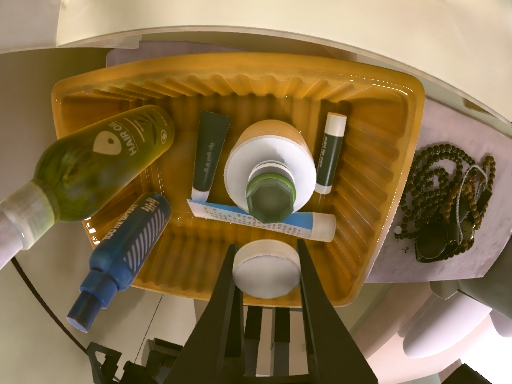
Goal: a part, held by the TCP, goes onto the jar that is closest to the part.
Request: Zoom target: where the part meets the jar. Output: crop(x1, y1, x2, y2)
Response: crop(220, 120, 390, 290)
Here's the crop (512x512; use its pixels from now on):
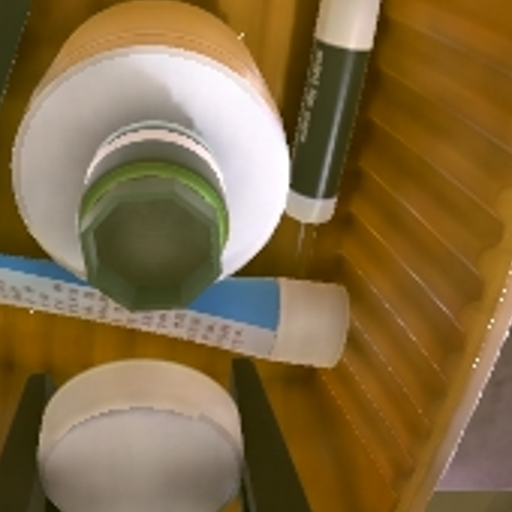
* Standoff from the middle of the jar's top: 28.2 mm

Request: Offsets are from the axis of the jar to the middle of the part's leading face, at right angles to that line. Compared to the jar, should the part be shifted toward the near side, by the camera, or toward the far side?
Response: Toward the near side, 16.5 mm.

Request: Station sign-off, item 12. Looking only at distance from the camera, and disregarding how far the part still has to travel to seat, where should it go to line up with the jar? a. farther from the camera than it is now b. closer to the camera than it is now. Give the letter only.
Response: b
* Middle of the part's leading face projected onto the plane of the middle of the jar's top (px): [148, 329]
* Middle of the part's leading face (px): [141, 434]
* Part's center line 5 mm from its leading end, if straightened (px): [140, 457]
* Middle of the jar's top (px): [151, 255]

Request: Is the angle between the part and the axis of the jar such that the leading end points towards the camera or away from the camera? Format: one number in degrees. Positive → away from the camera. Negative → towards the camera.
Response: 2.4
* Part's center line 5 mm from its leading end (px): [141, 456]
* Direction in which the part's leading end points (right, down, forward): [0.04, -0.43, 0.90]
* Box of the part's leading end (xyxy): [42, 355, 240, 500]
